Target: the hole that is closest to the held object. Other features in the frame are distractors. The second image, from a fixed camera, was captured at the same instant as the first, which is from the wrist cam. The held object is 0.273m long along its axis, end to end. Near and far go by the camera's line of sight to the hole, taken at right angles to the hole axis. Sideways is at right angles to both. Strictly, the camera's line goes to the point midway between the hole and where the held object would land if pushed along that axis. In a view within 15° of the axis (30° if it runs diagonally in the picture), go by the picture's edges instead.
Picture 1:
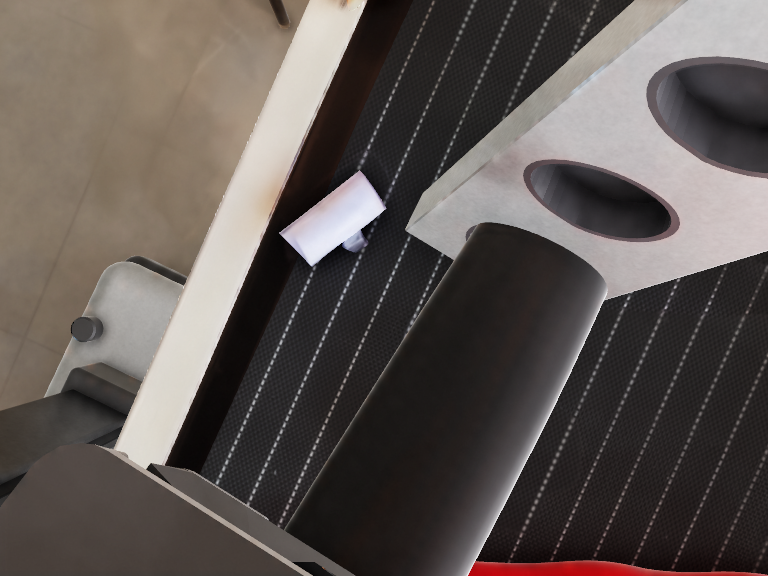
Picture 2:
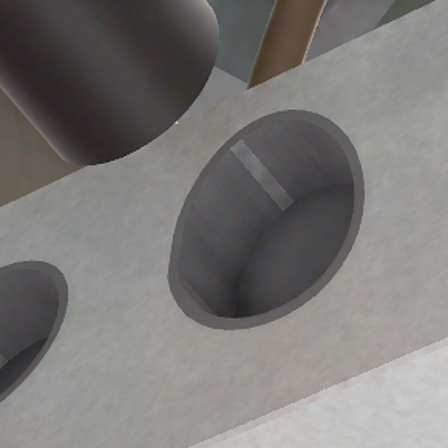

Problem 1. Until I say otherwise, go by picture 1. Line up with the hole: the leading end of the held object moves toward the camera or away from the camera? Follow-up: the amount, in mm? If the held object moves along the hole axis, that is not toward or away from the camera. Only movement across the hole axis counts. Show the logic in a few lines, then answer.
Picture 1: leading end at (540,259), hole at (597,202)
Picture 2: leading end at (141,80), hole at (266,215)
Let g be the gap along the axis, d the offset away from picture 1's camera, and s the offset to the right in picture 1
s ≈ -10.3 mm
In picture 1 it looks 21.5 mm out along the axis: 0.82 g + 0.58 d + 0.02 s = 21.5
In picture 2 it looks -1.2 mm across the axis (right is positive): -1.0 d - 0.03 s = -1.2
Solving: g = 25.4 mm, d = 1.5 mm
Final answer: toward, 1.5 mm
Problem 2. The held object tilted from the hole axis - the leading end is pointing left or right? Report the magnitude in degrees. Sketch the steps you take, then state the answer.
Leading end at (540,259)
50 mm back along its center line: (464,396)
If it were straight, that would be at (484,406)
The difference has a component of 22.4 px left
At about 3.61 px/mm, that's 22.4 / 3.61 = 6.2 mm
Its tail end leans asin(6.2 / 50) = 7° that way, so its leading end points right
Final answer: right, 7 deg
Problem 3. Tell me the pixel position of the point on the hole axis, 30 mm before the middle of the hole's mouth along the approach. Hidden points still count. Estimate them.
(569,280)
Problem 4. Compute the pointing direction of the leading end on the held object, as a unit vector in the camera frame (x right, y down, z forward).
[0.52, -0.79, 0.33]
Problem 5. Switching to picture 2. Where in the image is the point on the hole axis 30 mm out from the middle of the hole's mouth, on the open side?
(151,79)
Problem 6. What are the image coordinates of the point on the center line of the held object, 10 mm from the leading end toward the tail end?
(99,31)
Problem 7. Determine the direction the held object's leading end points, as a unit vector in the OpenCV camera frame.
[0.56, 0.69, 0.46]
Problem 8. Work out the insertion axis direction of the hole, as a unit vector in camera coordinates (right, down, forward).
[0.52, 0.64, 0.57]
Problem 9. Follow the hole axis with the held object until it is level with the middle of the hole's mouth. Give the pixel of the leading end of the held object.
(238,193)
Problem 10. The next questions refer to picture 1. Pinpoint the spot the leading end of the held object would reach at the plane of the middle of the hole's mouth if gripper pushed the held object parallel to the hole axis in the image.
(565,195)
